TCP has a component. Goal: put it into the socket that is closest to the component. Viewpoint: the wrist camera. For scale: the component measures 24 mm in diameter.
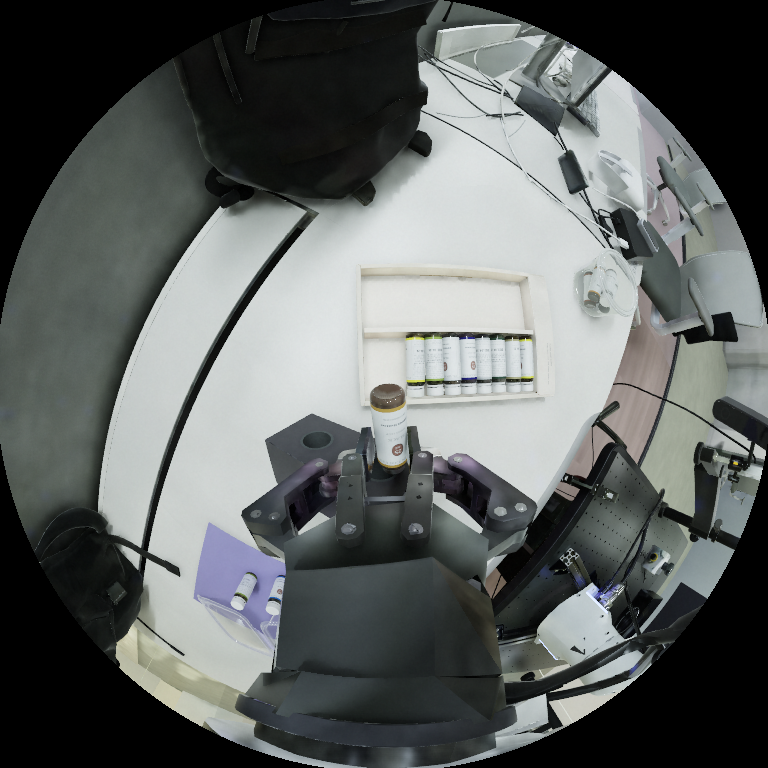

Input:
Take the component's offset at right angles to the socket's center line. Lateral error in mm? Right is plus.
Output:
10.8 mm
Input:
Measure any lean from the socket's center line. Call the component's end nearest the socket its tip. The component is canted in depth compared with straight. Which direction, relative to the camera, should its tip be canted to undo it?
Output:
Toward the camera
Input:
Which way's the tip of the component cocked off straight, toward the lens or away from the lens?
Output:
Away
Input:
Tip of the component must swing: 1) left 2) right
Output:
1
